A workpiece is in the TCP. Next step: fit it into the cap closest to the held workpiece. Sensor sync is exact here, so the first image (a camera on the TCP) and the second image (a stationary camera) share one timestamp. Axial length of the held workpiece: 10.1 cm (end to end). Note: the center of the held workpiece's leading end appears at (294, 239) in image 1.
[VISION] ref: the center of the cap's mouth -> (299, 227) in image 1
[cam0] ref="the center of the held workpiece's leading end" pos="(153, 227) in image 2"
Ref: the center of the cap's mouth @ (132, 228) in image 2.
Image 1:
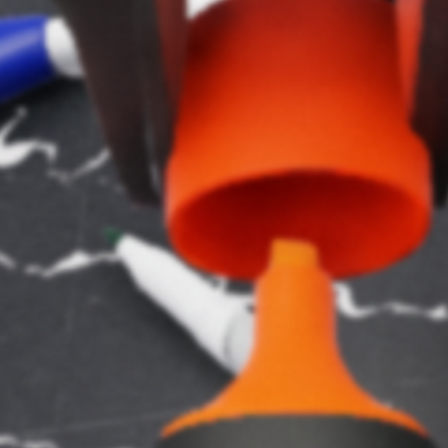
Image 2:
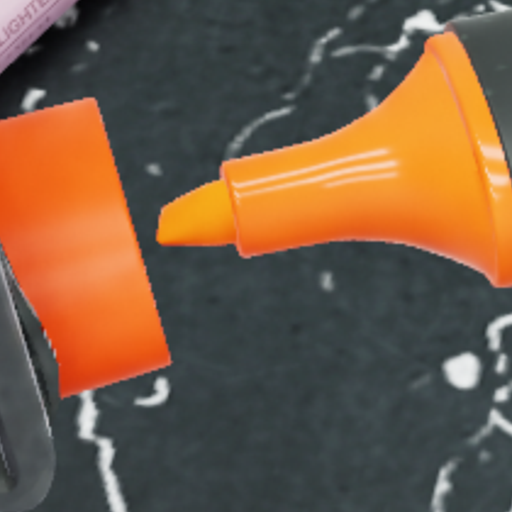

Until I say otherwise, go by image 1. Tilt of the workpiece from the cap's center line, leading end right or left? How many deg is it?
0°
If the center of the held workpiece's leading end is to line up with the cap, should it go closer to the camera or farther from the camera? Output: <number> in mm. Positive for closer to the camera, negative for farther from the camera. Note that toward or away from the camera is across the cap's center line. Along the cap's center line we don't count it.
0.1
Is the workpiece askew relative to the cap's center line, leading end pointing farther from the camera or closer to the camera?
Closer
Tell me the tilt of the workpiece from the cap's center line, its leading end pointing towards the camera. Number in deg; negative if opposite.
4
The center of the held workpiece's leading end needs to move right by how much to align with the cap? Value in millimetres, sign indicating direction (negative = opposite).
0.5
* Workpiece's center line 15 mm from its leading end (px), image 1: (293, 357)
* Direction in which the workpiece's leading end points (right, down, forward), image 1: [0.02, -0.87, 0.49]
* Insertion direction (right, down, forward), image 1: [0.01, -0.83, 0.55]
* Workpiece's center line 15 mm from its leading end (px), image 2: (336, 188)
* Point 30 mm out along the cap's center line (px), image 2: (493, 128)
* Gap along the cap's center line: 1.6 mm
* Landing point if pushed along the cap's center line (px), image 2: (133, 233)
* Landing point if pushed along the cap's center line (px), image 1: (294, 227)
